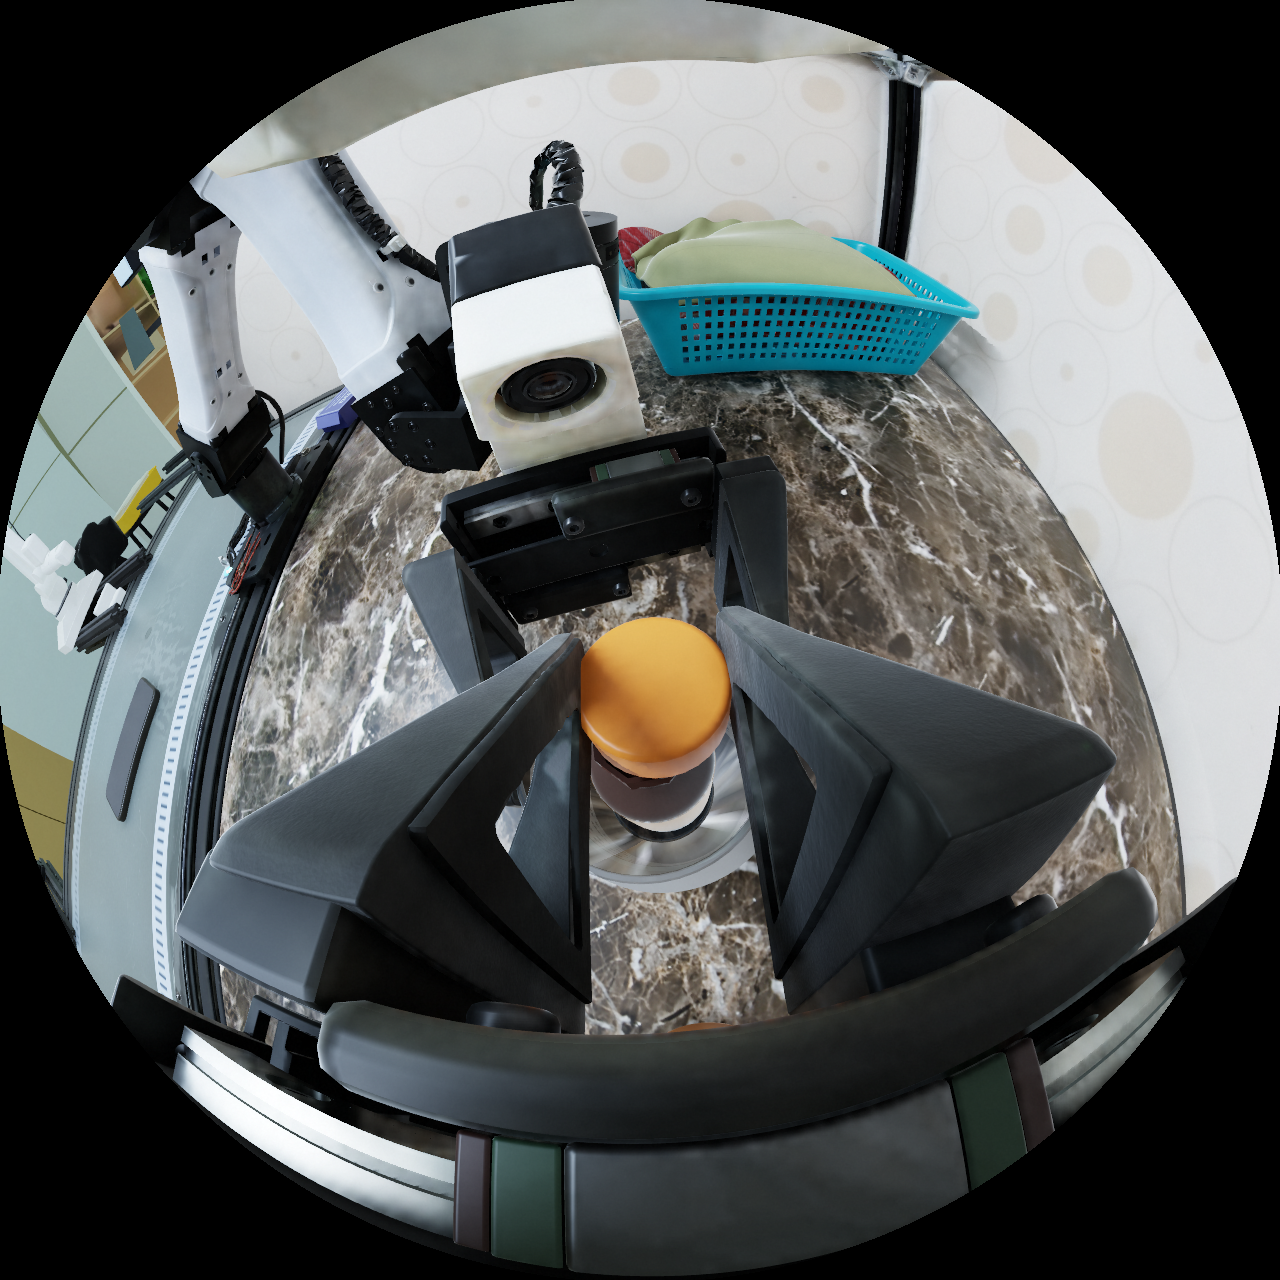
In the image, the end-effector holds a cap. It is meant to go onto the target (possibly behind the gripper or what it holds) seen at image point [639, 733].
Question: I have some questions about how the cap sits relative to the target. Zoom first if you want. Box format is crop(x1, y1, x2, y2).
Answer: crop(560, 630, 780, 850)
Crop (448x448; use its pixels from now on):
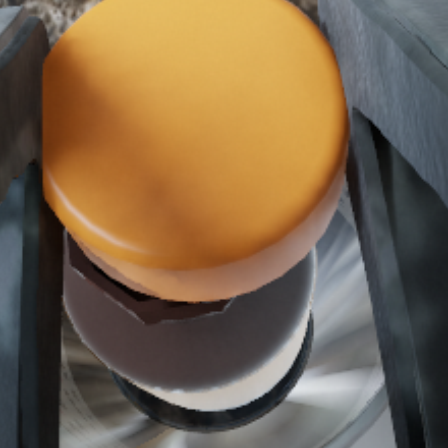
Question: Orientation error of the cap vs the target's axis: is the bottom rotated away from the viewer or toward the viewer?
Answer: Toward
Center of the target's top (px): (162, 211)
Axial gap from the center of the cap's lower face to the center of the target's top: 16.5 mm
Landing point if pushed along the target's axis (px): (208, 200)
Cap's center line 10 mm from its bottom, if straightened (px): (190, 127)
